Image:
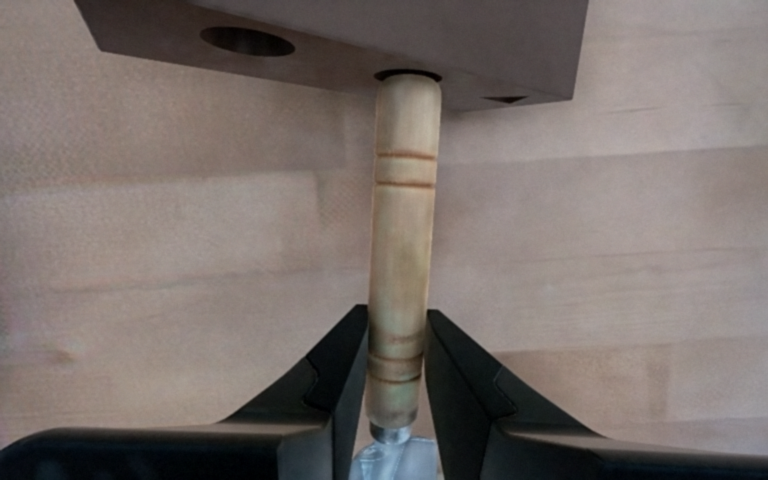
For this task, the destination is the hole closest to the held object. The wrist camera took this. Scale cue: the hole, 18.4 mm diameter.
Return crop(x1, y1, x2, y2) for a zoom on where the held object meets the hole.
crop(250, 0, 580, 330)
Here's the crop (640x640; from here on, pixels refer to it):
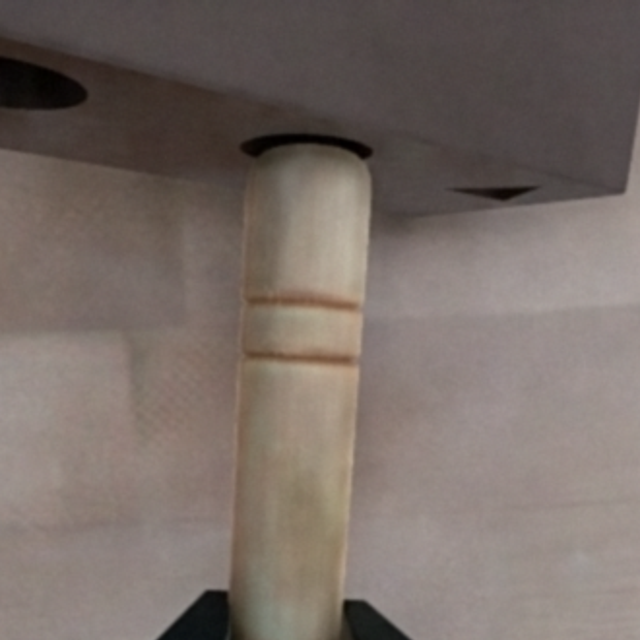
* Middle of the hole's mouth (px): (305,151)
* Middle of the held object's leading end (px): (309,154)
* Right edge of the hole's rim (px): (373,154)
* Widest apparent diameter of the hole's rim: 134 px
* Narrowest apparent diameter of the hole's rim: 31 px
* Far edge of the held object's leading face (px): (308,171)
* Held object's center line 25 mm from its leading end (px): (300,340)
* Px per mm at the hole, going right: 7.3
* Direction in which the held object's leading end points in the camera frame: [0.04, -0.99, -0.14]
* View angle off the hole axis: 78°
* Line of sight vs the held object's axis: 73°
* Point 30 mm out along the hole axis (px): (291,371)

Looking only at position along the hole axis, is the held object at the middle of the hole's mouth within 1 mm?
Yes
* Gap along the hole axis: 0.5 mm
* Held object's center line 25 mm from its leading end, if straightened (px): (297,340)
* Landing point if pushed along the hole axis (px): (309,151)

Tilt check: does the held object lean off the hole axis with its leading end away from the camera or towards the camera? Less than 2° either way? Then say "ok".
Away

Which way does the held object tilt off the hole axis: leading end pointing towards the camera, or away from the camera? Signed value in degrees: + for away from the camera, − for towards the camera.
5

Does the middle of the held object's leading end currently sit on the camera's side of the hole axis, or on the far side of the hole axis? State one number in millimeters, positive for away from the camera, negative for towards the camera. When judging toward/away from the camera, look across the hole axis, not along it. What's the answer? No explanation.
0.0

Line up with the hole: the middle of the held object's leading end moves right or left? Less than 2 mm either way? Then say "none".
none

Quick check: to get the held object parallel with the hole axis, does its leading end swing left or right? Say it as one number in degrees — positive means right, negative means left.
1

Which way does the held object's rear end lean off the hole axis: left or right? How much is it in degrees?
1° right
